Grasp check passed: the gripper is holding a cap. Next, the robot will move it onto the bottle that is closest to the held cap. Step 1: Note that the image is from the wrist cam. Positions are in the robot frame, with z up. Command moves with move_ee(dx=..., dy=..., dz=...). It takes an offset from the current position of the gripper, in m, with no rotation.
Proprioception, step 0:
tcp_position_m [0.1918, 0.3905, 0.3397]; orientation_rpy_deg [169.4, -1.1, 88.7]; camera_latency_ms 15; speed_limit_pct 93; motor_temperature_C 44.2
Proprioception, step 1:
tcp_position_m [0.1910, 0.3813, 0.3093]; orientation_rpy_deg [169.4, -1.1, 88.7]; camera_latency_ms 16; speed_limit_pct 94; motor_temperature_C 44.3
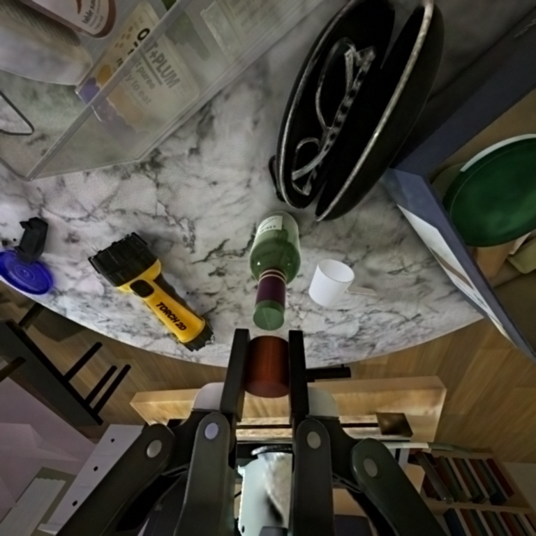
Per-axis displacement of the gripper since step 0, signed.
[-0.0008, -0.0092, -0.0304]

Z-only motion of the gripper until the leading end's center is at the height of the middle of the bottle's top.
move_ee(dx=0.0000, dy=0.0000, dz=-0.0226)
